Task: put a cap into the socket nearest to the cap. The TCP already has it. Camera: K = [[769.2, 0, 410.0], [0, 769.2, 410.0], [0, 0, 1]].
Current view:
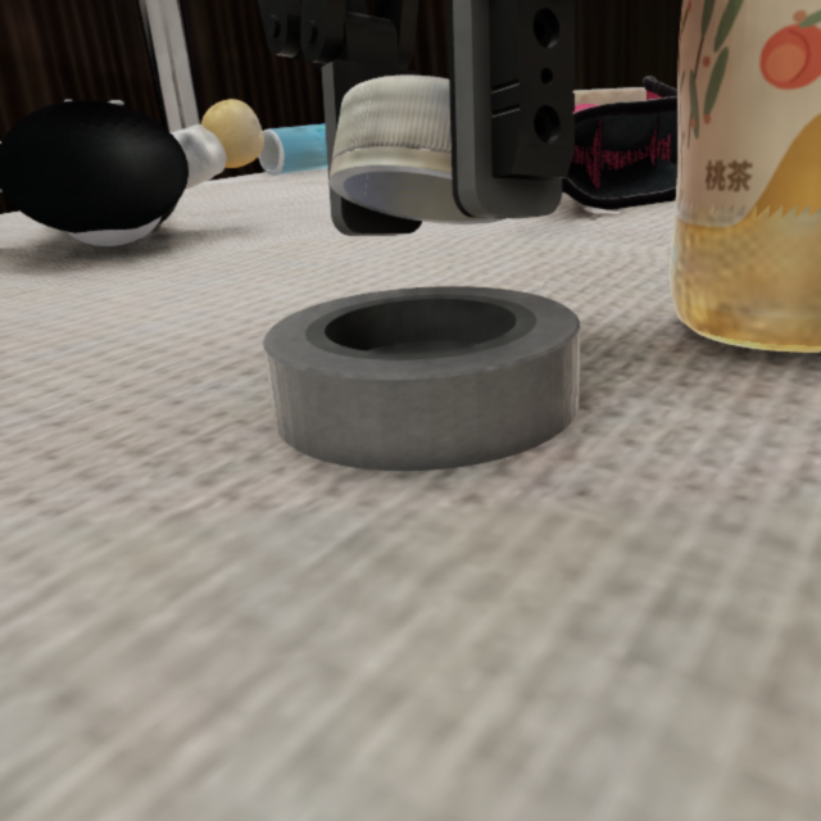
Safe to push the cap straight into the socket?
Not yet. Swing the cap's top 11 degrees left and 22 degrees to the near side, pivoting on its lower end. Move the cap 2.2 mm left and 3.6 mm to the near side. Then push it straight in.
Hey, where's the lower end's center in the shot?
(423, 198)
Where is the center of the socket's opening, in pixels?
(420, 322)
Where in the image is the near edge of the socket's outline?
(421, 352)
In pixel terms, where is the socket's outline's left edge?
(325, 328)
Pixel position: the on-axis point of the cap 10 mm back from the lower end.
(429, 151)
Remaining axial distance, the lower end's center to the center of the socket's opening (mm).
26.0 mm
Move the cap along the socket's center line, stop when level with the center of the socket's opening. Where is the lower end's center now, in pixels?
(429, 317)
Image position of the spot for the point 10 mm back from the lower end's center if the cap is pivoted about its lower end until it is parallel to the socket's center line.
(420, 148)
